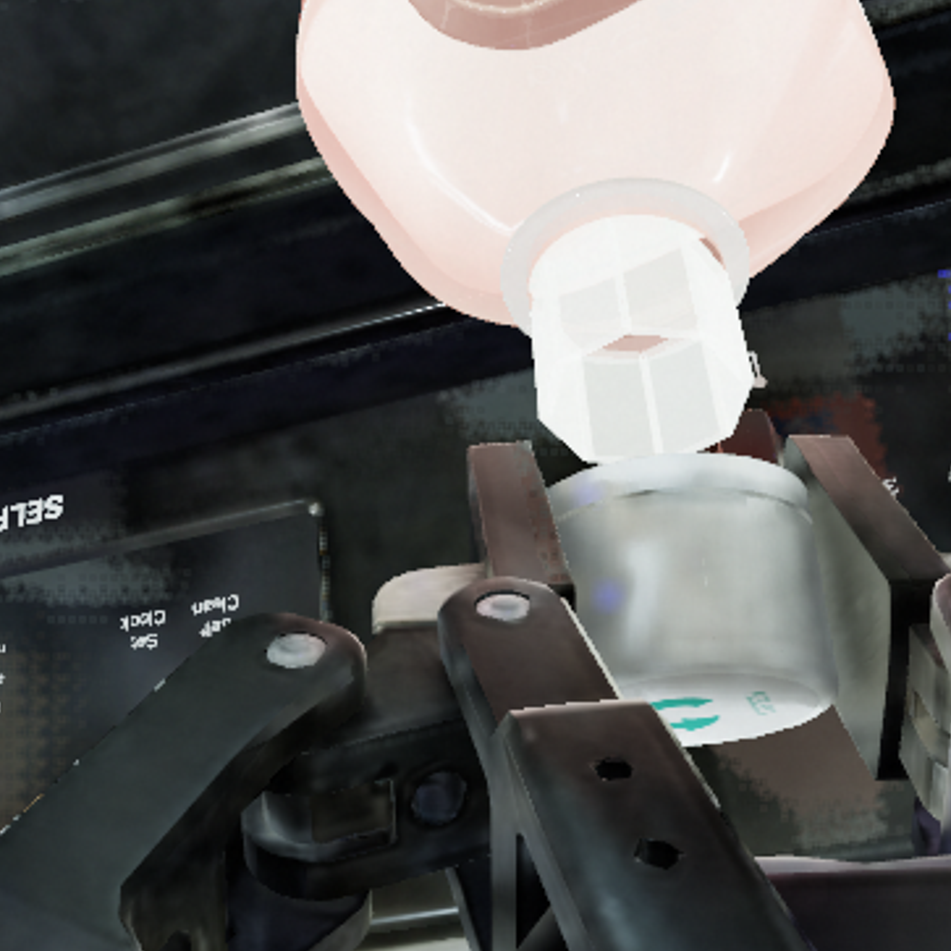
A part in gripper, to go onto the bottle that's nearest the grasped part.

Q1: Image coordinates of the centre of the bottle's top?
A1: (643, 400)
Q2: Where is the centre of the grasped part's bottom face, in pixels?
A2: (665, 508)
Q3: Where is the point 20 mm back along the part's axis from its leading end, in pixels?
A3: (690, 682)
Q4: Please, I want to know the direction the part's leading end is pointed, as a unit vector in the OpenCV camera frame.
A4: [-0.02, -0.85, 0.53]
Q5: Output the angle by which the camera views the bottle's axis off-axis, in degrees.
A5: 48 degrees
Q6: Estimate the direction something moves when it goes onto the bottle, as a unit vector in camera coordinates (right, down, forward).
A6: [0.02, -0.68, 0.74]
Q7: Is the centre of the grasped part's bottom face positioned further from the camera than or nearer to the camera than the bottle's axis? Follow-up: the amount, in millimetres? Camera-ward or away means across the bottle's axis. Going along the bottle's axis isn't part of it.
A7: 0 mm
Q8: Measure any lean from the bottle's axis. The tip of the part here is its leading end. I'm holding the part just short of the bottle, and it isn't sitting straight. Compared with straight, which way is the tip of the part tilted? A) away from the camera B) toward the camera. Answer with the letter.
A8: B
